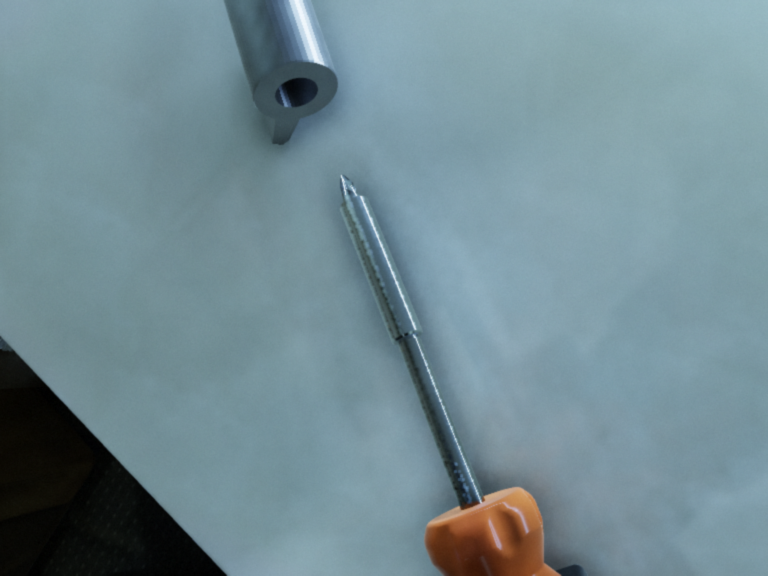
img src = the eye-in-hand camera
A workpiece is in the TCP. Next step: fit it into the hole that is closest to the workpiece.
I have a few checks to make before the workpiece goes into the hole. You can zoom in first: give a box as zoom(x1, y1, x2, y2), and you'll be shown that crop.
zoom(190, 50, 430, 290)
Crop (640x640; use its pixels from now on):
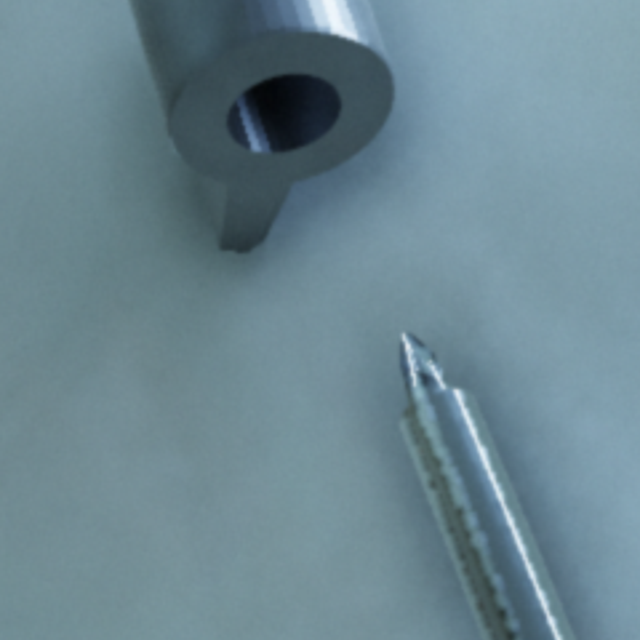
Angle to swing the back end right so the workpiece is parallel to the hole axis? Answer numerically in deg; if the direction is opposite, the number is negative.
-3
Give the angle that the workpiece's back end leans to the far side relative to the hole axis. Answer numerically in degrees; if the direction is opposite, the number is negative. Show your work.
If it were straight, the workpiece would be seen about 63° from end-on
It's seen about 57° from end-on
Its back end leans 63 - 57 = 6° to the near side, so its leading end points to the far side
Answer: -6
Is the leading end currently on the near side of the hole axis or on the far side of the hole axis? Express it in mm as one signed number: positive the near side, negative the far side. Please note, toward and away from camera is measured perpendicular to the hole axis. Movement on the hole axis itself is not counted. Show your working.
Leading end at [405, 334], hole at [284, 114]
Gap along the axis ≈ 28.7 mm
Pushed straight in, it lands at [339, 135]
Its miss has a component of 36.0 px to the far side
Scale that way ≈ 5.14 px/mm
Offset = 36.0 / 5.14 = 7.0 mm
Answer: -7.0
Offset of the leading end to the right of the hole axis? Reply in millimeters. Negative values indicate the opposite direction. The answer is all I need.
5.7
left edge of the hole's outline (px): [228, 132]
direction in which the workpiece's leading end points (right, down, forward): [-0.34, -0.87, 0.34]
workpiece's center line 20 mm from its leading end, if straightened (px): [455, 483]
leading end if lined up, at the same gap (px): [351, 322]
